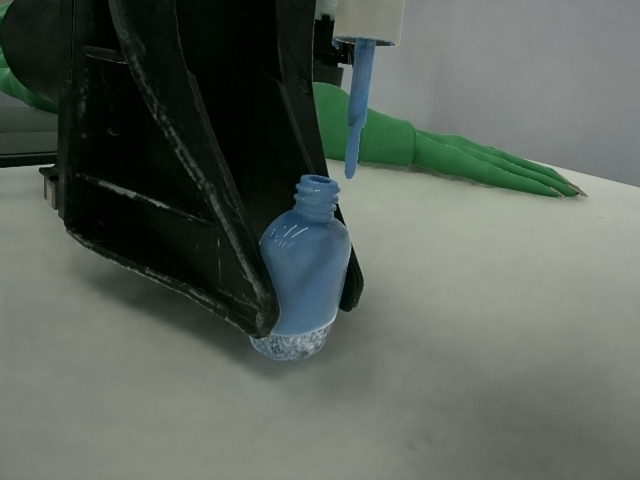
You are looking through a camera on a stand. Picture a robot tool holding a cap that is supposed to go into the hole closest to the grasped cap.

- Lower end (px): (349, 178)
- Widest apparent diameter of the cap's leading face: 10 px
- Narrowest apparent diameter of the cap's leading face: 2 px
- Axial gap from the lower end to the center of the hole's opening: 3.3 mm
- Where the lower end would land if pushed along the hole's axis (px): (346, 190)
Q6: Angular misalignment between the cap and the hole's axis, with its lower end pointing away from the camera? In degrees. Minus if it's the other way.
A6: -4
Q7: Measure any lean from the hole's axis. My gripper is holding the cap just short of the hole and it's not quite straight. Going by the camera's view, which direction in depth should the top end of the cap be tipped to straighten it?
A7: Toward the camera
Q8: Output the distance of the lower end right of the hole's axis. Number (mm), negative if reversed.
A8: 7.8
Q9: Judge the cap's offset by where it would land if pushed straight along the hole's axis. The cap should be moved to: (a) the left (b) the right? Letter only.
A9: a
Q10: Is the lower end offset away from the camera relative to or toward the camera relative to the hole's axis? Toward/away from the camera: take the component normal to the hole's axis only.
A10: Toward
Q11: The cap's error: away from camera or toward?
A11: Toward the camera.
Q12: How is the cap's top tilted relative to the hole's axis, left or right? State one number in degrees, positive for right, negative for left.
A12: -4
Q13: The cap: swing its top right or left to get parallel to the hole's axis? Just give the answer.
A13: Right
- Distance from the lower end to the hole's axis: 10.1 mm
